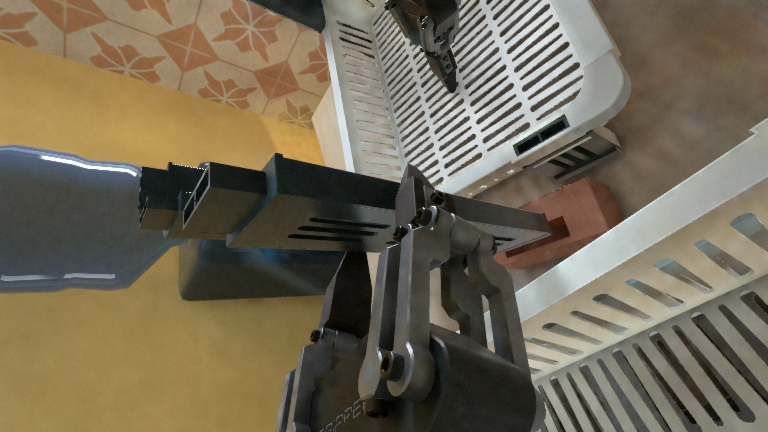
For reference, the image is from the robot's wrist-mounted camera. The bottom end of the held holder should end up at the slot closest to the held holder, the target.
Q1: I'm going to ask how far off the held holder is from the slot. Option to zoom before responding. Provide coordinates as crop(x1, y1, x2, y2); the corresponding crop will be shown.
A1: crop(330, 60, 660, 390)
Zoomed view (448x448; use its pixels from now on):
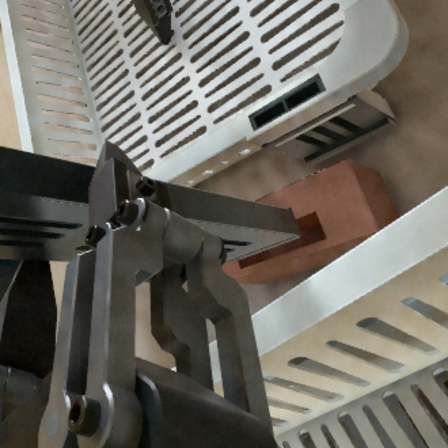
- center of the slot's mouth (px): (276, 241)
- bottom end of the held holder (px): (266, 241)
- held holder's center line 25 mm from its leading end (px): (242, 239)
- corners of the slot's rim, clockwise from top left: (232, 244), (315, 211), (326, 238), (240, 269)
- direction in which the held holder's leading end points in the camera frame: [0.77, 0.10, 0.63]
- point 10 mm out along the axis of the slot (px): (267, 240)
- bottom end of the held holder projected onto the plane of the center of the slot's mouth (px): (280, 243)
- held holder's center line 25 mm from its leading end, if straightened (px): (242, 238)

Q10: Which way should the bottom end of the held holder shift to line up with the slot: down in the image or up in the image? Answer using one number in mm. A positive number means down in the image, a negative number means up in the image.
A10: -1

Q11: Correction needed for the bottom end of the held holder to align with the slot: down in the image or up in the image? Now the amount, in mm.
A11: 1 mm up

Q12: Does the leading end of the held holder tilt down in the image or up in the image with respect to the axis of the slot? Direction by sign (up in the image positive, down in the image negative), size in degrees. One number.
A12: 0.3

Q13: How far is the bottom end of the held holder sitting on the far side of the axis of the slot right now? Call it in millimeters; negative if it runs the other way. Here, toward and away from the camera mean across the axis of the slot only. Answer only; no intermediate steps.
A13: -3

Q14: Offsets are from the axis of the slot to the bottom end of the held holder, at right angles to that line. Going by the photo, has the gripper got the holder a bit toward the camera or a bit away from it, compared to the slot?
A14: A bit toward the camera, 3 mm.
